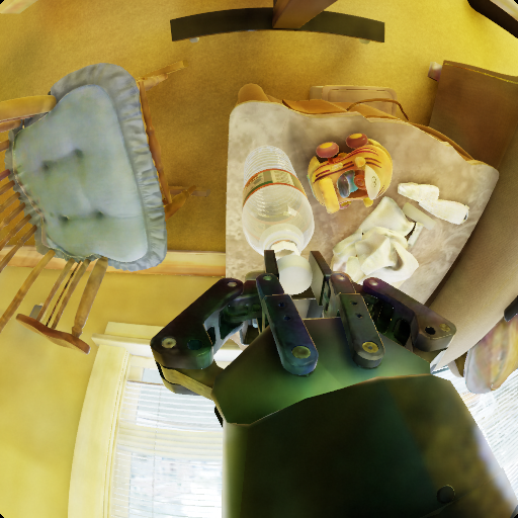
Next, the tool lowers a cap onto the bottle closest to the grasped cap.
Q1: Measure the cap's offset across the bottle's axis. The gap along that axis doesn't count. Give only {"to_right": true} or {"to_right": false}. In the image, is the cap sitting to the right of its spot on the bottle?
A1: {"to_right": true}

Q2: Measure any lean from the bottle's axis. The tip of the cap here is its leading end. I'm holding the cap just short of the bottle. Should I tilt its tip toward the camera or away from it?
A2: Toward the camera.
